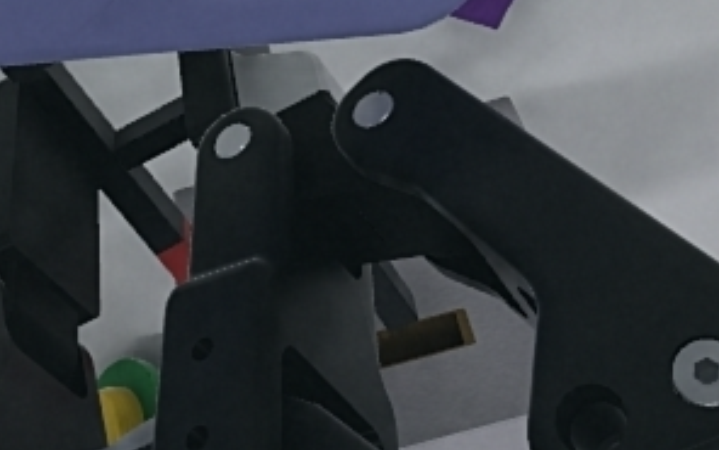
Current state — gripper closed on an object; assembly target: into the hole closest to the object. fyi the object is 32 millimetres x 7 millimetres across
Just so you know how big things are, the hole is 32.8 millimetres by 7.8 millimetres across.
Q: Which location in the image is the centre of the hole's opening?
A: (376, 350)
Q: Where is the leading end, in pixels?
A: (340, 342)
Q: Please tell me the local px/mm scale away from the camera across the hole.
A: 4.3
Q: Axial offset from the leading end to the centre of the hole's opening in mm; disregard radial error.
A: 5.6 mm
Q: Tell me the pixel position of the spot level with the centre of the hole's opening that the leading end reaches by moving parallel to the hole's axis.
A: (347, 362)
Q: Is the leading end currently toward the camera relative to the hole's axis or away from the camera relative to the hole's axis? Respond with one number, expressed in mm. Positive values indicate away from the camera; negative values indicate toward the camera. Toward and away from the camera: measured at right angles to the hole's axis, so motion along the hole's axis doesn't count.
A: -0.2
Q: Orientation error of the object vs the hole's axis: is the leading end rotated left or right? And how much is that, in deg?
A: Right, 14 degrees
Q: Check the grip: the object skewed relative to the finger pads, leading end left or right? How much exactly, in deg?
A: 0 degrees
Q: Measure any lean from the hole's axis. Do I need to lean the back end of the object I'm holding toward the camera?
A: Yes.
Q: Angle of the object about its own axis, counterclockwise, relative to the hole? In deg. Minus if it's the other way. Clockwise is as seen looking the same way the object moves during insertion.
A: -1
